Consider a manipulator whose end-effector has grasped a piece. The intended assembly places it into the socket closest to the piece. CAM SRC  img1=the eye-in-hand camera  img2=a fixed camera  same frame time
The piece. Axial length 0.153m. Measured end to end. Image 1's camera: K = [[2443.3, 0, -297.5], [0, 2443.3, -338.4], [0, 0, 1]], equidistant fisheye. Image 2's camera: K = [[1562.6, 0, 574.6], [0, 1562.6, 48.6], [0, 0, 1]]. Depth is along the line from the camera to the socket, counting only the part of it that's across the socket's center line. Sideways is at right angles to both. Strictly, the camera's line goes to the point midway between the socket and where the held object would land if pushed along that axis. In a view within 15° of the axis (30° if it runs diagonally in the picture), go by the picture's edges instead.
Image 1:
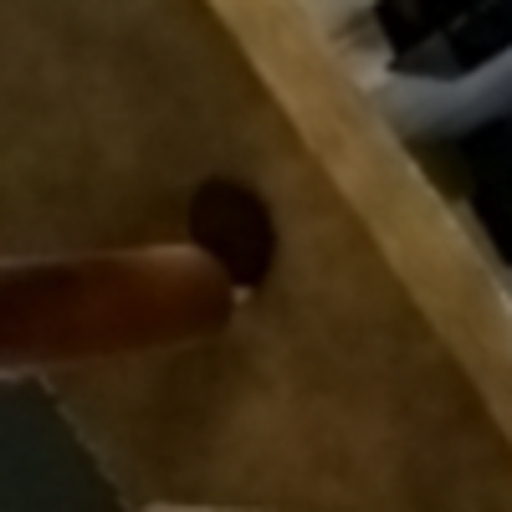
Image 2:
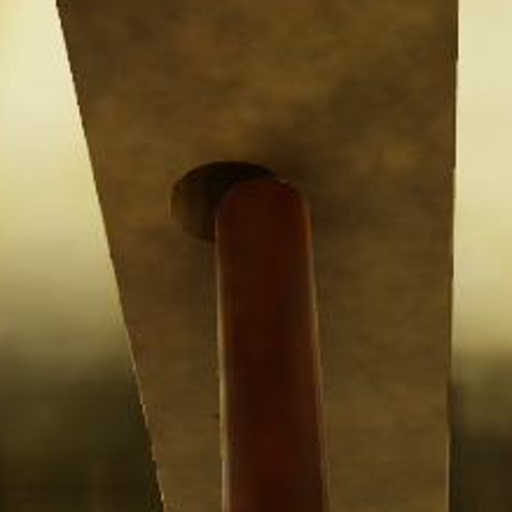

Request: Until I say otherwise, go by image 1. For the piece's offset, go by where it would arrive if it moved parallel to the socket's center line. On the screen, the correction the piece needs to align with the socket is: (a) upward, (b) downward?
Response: (a) upward
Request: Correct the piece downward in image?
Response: No
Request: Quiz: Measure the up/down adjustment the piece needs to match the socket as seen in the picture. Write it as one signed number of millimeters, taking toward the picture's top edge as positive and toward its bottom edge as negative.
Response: +4.5 mm
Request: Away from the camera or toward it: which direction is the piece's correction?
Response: Toward the camera.
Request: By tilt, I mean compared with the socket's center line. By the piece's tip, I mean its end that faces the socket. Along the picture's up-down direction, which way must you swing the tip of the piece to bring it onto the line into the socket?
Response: Upward
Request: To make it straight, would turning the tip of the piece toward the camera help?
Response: No
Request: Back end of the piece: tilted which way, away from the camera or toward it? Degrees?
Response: Away from the camera, 4°
